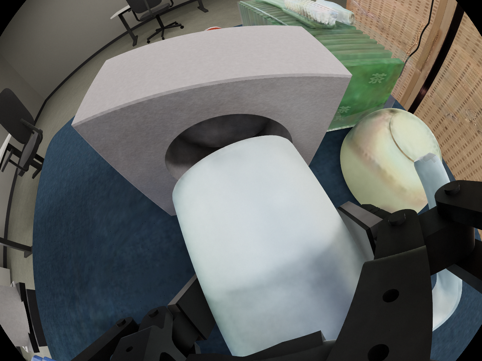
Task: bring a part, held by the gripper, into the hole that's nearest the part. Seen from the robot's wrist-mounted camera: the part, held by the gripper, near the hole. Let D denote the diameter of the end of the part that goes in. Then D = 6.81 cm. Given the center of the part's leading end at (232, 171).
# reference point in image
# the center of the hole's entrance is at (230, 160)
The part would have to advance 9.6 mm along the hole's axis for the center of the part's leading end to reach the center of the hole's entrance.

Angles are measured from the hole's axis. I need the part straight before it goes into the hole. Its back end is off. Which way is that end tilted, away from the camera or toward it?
Away from the camera.
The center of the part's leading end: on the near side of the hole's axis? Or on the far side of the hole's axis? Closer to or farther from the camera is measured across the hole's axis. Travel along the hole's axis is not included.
Near side
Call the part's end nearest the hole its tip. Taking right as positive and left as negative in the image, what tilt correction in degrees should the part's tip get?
14°
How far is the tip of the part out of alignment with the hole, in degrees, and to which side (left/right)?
14 degrees, left
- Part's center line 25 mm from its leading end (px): (254, 218)
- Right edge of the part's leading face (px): (285, 148)
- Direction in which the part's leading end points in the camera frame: [-0.42, -0.87, 0.27]
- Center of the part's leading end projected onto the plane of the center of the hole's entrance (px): (229, 155)
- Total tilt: 17 degrees
